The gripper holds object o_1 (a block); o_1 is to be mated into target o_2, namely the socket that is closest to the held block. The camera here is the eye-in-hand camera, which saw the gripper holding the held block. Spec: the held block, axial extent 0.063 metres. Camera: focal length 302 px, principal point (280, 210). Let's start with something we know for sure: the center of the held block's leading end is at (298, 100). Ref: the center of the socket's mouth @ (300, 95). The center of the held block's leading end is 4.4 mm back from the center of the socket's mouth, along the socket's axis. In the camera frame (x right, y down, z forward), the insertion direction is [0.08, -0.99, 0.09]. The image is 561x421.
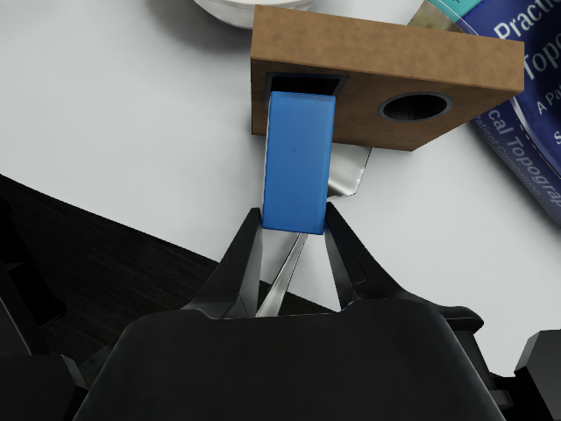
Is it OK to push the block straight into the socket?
Not yet. Tilt the block's rear end 11° closer to the camera, pivoting on its leading end. Shift the block 1 mm right and 3 mm farther from the camera. Then slide it straight in.
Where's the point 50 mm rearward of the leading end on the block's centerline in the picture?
(290, 201)
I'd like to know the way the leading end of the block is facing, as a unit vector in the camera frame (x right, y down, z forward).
[0.08, -0.99, -0.11]
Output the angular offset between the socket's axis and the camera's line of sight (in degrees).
64°
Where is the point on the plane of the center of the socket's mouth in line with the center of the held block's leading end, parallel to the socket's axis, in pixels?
(299, 92)
